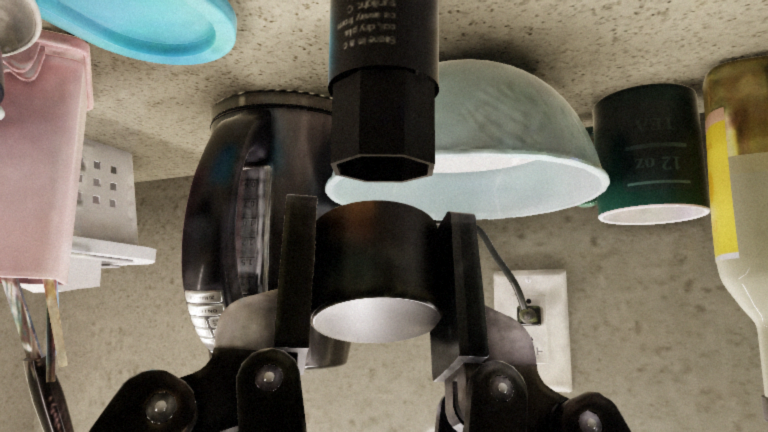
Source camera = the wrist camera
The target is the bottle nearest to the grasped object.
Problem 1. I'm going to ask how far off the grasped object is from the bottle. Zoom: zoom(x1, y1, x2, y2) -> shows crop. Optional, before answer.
zoom(230, 110, 510, 390)
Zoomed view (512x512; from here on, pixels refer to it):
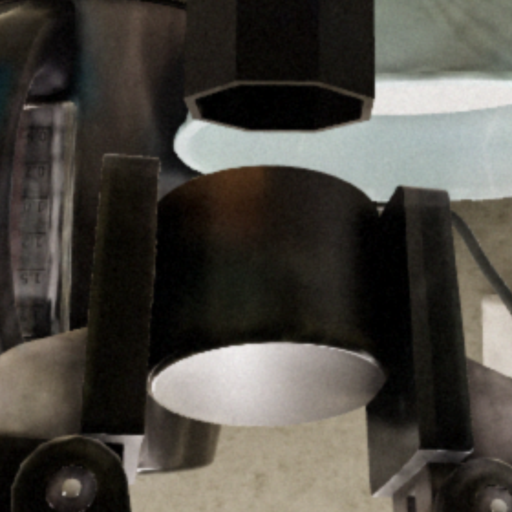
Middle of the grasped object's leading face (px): [264, 226]
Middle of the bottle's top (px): [279, 109]
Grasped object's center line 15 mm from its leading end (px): [265, 321]
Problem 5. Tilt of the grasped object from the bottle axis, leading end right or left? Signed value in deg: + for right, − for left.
-1.7
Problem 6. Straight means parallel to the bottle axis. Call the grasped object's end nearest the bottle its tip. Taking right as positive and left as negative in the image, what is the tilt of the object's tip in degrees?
-1.7°
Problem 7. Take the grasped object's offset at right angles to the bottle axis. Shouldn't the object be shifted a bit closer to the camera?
Yes
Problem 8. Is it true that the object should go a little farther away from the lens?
No
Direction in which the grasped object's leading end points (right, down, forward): [-0.02, -0.85, 0.52]
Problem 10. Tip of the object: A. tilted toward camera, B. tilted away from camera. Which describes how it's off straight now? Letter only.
B
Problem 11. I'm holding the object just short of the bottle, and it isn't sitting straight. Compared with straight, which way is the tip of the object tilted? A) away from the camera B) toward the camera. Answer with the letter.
A
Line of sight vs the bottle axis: 74.2°
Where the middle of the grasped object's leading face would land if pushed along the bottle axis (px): [265, 119]
